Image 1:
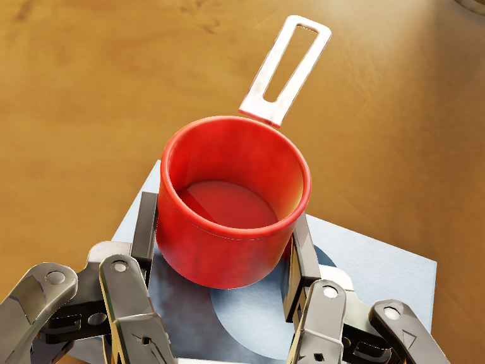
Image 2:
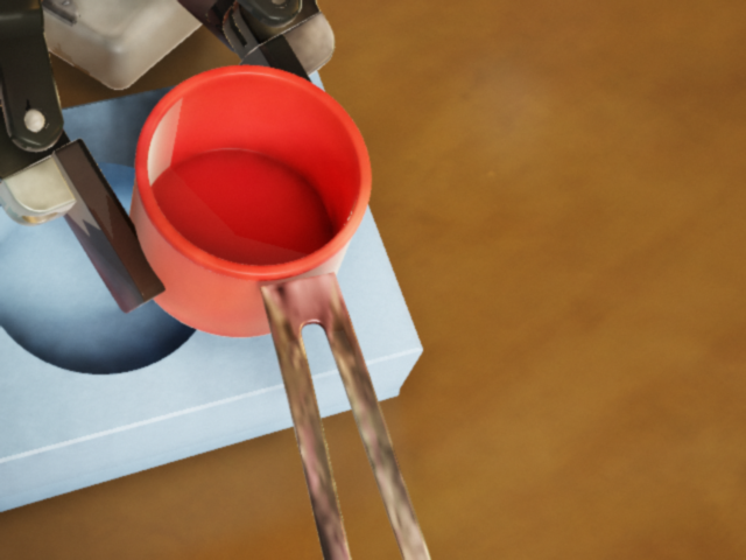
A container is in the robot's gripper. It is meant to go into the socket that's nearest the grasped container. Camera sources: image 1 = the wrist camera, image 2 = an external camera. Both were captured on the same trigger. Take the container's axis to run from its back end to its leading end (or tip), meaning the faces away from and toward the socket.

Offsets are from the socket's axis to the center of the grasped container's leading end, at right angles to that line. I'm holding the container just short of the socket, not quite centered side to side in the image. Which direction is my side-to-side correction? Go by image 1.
Rightward.
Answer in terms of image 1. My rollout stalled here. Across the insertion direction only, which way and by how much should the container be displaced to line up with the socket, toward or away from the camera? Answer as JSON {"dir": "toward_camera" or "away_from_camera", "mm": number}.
{"dir": "toward_camera", "mm": 7}
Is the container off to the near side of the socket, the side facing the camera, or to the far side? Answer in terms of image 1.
far
